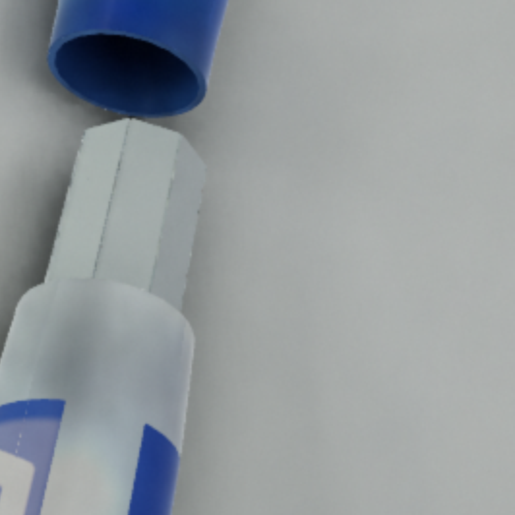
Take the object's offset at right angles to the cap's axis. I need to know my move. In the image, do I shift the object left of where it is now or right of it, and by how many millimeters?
Left of it, 3.1 mm
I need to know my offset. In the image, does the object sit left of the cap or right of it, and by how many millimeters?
Right of it, 3.1 mm
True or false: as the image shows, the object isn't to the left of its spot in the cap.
True
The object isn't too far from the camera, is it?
Yes, it is.
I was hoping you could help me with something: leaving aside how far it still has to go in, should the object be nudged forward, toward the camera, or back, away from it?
forward
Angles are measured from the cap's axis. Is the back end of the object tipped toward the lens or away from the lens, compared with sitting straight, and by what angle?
Toward the lens, 13°
